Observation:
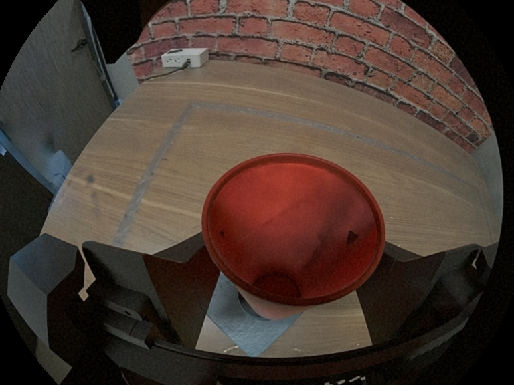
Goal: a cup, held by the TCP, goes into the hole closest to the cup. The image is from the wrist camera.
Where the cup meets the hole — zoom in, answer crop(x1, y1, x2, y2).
crop(180, 115, 450, 385)
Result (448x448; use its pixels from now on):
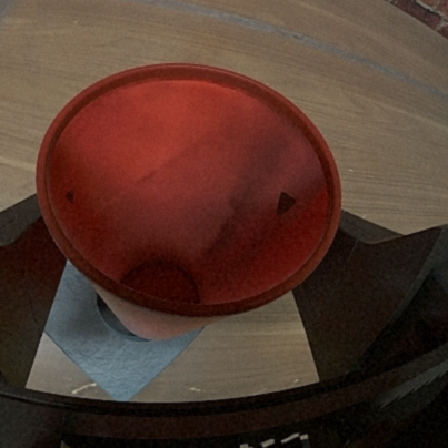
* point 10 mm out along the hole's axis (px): (145, 298)
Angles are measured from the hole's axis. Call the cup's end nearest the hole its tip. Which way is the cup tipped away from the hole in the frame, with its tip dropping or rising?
dropping
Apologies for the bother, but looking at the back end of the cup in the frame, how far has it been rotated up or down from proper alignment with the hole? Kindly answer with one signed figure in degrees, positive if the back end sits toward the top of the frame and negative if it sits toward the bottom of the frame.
+16°
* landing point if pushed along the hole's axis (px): (154, 299)
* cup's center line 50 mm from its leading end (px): (165, 274)
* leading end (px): (157, 299)
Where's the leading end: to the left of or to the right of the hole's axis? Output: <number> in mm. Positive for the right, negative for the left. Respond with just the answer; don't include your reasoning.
+7.6
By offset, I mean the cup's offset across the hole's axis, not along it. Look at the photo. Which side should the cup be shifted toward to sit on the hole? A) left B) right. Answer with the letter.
A
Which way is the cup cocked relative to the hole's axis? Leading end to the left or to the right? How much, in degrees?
right, 6 degrees
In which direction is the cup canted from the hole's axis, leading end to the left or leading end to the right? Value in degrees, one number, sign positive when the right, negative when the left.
+6
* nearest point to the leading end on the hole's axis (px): (144, 298)
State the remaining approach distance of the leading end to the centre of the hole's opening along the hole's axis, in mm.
Can't tell exactly when looking along the axis: probably 7 to 28 mm. A look from the side would help.
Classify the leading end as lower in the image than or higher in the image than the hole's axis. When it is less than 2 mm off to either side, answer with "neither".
neither
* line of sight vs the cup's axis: 14 degrees
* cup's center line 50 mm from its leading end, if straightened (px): (178, 302)
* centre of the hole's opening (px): (142, 298)
